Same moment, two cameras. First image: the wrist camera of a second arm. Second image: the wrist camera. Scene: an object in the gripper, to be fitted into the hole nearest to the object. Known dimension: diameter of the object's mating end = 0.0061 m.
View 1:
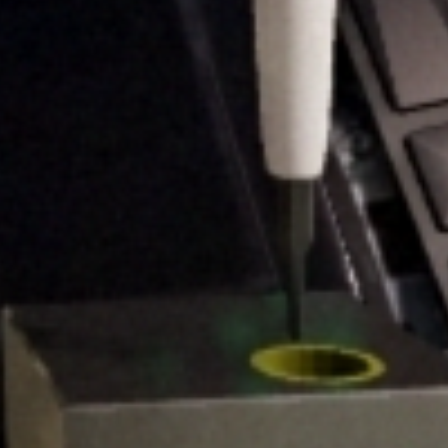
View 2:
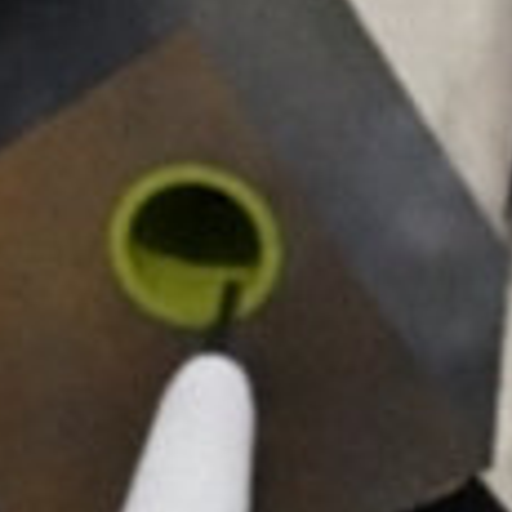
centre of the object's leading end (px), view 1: (295, 346)
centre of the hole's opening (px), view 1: (316, 363)
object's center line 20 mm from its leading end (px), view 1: (294, 164)
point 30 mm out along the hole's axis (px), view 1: (310, 90)
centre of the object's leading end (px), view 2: (234, 279)
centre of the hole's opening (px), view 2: (194, 248)
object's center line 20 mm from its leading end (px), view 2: (211, 393)
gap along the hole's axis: 3 mm
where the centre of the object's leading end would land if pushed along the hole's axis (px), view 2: (238, 265)
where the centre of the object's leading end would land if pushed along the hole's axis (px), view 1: (295, 370)
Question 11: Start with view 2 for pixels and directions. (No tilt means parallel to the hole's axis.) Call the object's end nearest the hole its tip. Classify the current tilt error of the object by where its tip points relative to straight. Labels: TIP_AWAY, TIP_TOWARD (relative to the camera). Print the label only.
TIP_AWAY
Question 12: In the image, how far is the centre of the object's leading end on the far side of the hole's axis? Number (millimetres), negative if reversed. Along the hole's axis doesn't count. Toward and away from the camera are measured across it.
0
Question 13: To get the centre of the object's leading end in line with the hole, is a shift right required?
no
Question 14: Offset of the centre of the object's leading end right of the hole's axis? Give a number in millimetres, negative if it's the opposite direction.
4
